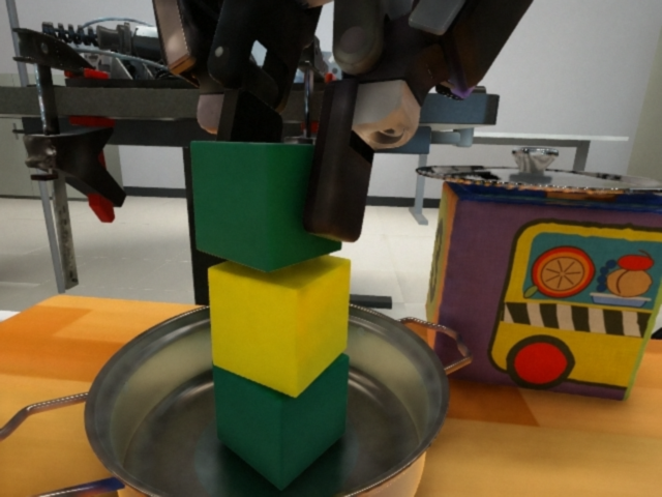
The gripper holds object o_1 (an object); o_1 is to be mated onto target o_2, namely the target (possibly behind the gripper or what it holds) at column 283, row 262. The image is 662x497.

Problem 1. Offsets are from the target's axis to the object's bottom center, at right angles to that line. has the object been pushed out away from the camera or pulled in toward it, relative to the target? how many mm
pushed out away from the camera, 1.9 mm
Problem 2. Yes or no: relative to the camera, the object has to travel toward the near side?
Yes
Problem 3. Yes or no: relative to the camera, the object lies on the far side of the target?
Yes
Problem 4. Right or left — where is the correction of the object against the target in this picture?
Right
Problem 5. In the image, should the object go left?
No
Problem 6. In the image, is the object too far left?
Yes
